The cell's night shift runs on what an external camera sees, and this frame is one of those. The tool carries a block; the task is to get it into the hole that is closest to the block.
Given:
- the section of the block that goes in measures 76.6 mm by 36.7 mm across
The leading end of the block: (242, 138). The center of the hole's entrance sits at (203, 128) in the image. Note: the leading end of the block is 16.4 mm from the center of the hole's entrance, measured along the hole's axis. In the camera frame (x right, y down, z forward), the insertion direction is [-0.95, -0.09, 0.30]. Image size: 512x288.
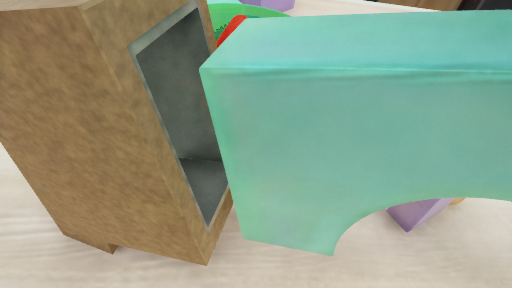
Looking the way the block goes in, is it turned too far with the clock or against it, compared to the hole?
With it
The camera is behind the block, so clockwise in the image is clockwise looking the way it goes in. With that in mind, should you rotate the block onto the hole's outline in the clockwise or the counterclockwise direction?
Rotate it in the counterclockwise direction.
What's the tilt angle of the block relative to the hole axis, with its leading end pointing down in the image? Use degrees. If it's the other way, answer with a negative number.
0
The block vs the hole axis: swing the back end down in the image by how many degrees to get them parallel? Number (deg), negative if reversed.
0
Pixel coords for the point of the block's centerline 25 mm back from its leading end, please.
(309, 145)
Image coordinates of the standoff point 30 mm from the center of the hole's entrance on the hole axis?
(278, 134)
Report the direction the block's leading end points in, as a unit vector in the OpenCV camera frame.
[-0.95, -0.10, 0.29]
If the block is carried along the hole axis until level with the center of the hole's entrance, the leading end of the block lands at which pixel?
(202, 135)
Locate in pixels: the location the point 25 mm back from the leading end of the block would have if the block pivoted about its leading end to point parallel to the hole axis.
(309, 144)
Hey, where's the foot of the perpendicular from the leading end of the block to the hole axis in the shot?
(242, 131)
